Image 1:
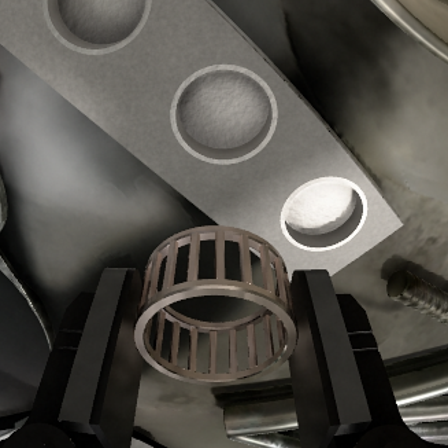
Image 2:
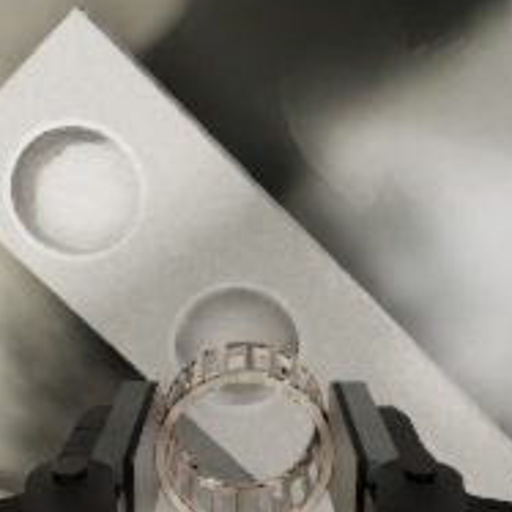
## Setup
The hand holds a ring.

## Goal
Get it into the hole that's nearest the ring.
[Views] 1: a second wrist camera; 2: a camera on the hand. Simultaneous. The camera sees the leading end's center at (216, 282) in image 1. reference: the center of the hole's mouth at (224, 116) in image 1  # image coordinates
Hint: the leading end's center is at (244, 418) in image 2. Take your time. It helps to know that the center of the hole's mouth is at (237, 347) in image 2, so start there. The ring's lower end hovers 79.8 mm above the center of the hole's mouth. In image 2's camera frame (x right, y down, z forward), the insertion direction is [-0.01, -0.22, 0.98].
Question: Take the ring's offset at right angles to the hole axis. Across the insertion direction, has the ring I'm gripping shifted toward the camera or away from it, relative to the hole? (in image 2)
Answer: It has shifted toward the camera.
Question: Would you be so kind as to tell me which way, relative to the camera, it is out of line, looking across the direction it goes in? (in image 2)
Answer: Toward the camera
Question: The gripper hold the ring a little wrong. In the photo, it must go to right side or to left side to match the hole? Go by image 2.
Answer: Left side
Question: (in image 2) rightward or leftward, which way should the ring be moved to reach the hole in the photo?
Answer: leftward
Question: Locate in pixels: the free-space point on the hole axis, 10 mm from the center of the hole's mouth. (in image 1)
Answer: (224, 126)
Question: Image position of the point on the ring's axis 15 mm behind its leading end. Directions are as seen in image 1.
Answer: (215, 333)
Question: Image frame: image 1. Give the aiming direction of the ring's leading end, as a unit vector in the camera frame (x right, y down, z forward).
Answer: [-0.03, -0.57, 0.82]
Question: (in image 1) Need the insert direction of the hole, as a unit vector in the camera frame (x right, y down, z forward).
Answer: [-0.04, -0.57, 0.82]
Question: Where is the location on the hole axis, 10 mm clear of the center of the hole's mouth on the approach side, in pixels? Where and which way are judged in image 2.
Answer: (236, 358)
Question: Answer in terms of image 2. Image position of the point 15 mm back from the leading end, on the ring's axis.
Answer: (244, 450)
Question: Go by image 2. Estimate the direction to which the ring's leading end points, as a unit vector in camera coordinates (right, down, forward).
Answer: [-0.02, -0.22, 0.98]
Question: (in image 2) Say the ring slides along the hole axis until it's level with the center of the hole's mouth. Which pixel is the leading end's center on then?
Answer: (248, 314)
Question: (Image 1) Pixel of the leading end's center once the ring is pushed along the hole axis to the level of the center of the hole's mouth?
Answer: (215, 141)
